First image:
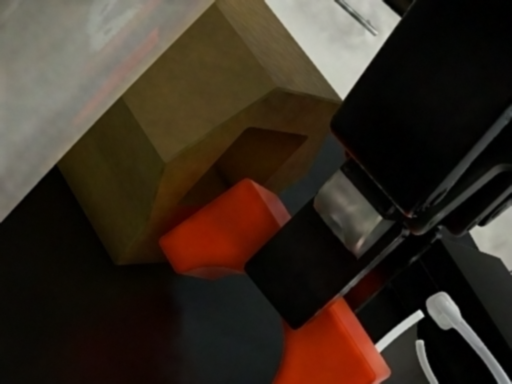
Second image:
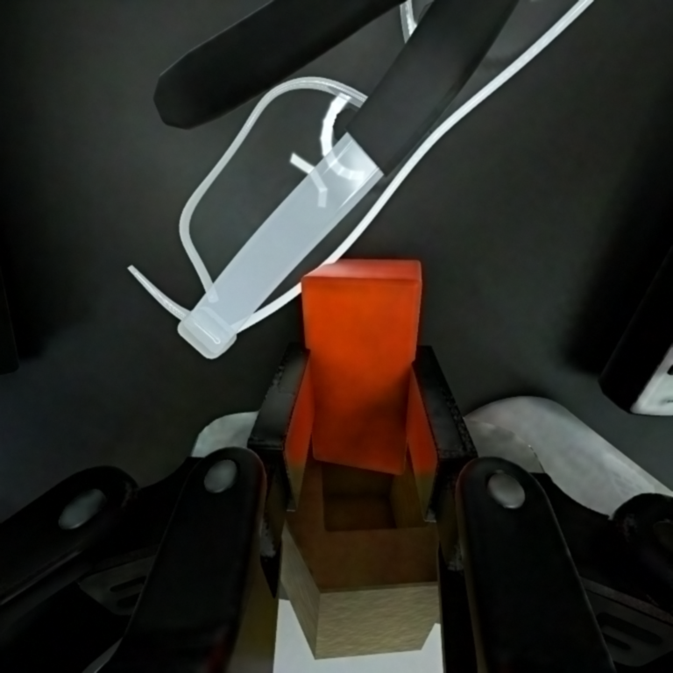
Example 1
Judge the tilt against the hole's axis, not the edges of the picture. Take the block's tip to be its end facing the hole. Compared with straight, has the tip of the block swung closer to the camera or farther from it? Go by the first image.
closer
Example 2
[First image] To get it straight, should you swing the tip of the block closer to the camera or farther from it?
farther
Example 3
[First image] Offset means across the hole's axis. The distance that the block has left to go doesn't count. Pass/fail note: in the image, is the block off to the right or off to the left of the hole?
Off to the left
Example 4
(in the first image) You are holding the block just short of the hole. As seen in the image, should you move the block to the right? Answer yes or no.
Yes
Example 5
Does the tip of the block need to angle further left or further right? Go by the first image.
Further left
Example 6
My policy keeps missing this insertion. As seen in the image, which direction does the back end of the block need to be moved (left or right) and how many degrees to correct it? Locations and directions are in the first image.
Right, 2 degrees
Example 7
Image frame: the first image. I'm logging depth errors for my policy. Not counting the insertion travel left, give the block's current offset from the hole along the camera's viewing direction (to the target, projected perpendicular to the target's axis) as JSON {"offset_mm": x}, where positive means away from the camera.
{"offset_mm": 7}
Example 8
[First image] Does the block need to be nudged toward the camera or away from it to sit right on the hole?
Toward it
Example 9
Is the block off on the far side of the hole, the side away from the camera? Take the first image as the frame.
Yes
